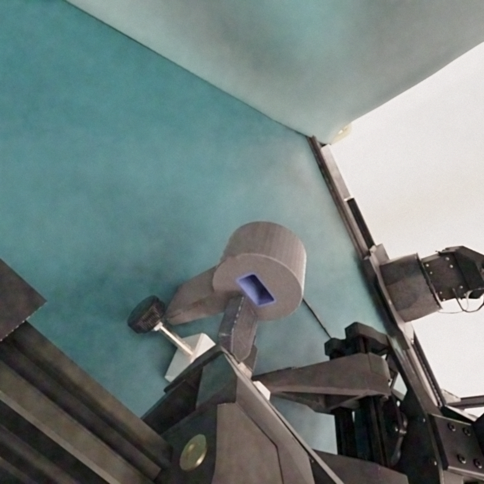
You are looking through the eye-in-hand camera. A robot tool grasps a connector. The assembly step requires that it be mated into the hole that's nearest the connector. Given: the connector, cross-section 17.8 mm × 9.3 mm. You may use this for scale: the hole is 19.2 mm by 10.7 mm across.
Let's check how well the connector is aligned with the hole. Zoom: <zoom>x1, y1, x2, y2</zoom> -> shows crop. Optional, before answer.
<zoom>190, 270, 300, 380</zoom>
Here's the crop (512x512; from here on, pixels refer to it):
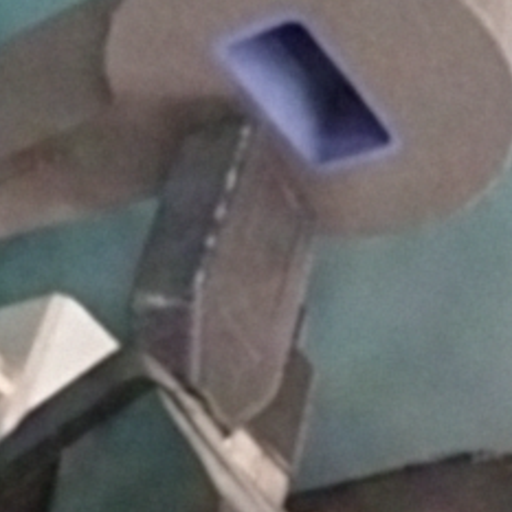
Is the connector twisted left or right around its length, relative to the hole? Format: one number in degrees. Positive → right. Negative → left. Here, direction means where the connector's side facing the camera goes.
9.5
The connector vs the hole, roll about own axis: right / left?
Right
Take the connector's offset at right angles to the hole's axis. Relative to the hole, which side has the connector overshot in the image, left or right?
Left
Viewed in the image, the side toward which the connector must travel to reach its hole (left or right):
Right
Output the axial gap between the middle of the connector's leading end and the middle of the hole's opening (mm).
2 mm
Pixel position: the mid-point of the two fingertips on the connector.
x=167, y=437
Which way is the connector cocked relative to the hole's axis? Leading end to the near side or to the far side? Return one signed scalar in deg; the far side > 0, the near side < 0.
-0.2
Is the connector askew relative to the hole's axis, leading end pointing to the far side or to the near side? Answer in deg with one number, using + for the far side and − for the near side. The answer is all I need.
-0.2
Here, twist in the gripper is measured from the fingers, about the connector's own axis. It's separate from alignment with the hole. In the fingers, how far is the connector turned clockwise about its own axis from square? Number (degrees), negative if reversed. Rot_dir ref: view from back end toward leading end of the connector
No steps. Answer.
15.6
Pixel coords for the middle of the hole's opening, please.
x=307, y=96
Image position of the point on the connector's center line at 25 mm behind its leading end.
x=194, y=366
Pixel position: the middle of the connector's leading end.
x=254, y=171
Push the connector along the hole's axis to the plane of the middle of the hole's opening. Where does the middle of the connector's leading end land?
x=258, y=156
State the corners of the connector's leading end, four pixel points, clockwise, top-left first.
x=182, y=121, x=258, y=107, x=325, y=220, x=250, y=230
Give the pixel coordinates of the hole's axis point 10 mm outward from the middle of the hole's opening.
x=289, y=166
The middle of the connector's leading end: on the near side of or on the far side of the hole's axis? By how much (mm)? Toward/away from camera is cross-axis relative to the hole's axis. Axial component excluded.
Far side, 11 mm
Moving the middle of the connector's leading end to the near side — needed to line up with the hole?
Yes
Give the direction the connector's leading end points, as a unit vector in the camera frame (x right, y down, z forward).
[0.23, -0.57, 0.78]
